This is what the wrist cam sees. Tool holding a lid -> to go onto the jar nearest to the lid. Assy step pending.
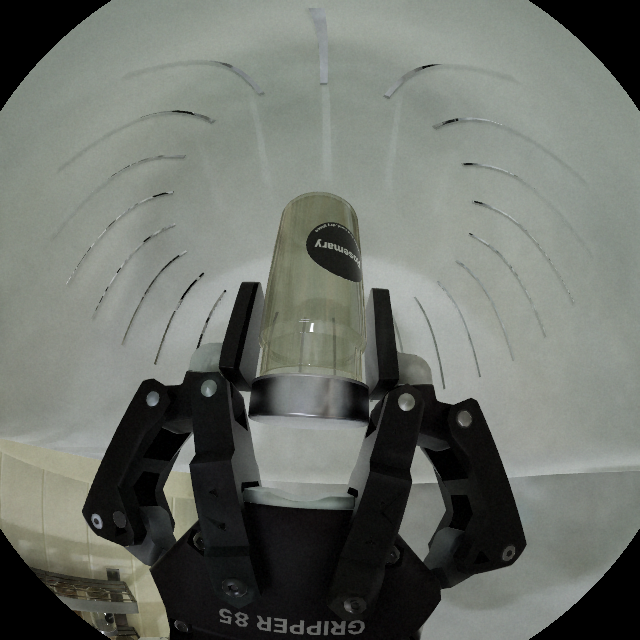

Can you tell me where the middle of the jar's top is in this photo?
(310,381)
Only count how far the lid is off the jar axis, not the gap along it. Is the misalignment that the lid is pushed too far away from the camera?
Yes
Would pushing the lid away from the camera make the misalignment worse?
Yes
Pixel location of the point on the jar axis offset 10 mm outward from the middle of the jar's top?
(309,408)
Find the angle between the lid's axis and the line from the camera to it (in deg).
77°
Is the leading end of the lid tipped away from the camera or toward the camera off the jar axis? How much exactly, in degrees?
toward, 1°
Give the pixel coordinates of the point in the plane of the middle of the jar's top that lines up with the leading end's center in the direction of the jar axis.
(310,383)
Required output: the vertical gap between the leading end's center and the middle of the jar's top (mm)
2.3 mm
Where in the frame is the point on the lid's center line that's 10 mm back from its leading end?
(308,415)
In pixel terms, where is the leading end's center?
(310,389)
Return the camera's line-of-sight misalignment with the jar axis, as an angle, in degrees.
75°
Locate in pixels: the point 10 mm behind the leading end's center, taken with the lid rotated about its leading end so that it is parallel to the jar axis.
(309,415)
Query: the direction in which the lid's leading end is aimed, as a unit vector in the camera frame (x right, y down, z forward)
[0.04, -0.88, 0.48]
